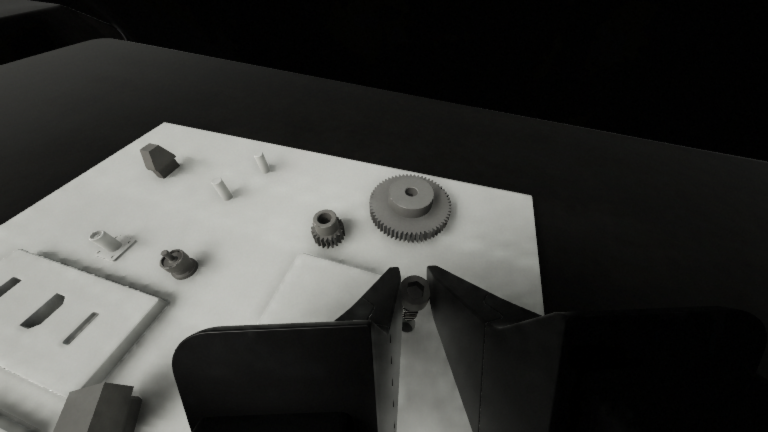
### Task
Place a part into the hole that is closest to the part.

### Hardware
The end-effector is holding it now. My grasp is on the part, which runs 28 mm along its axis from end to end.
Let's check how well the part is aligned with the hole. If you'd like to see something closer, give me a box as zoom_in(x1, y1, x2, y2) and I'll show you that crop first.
zoom_in(360, 260, 460, 360)
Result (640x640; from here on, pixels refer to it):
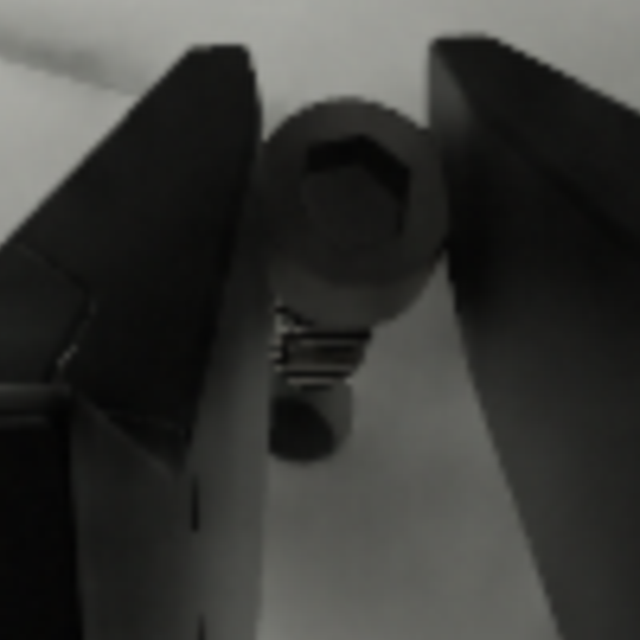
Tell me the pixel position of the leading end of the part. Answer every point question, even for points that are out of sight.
[313, 334]
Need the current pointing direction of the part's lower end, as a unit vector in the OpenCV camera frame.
[-0.01, 0.63, 0.78]
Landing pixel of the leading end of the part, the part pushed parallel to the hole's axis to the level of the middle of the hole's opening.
[301, 384]
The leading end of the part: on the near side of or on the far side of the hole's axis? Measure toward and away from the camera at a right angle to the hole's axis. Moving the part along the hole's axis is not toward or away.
Far side
